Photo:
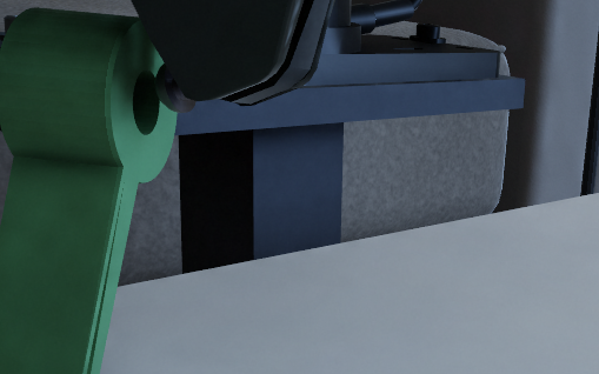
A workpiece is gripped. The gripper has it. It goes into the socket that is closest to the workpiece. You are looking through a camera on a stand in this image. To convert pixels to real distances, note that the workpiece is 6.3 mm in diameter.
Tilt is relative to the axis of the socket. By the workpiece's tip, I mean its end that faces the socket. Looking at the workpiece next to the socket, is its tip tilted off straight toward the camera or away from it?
Its tip is tilted off away from the camera.
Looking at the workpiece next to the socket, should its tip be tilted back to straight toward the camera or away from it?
Its tip should be tilted back toward the camera.
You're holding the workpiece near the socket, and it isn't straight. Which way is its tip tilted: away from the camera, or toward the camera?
away
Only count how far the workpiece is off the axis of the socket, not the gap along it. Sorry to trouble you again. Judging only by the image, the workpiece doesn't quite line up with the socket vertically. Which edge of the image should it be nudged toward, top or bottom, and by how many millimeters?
Bottom, 1.9 mm
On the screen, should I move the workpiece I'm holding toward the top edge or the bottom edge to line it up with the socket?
bottom
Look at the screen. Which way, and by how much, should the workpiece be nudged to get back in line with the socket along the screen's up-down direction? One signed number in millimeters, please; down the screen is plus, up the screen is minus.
+1.9 mm
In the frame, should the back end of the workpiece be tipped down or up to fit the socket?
down
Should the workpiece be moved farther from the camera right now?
Yes
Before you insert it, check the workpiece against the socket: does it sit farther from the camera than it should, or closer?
Closer
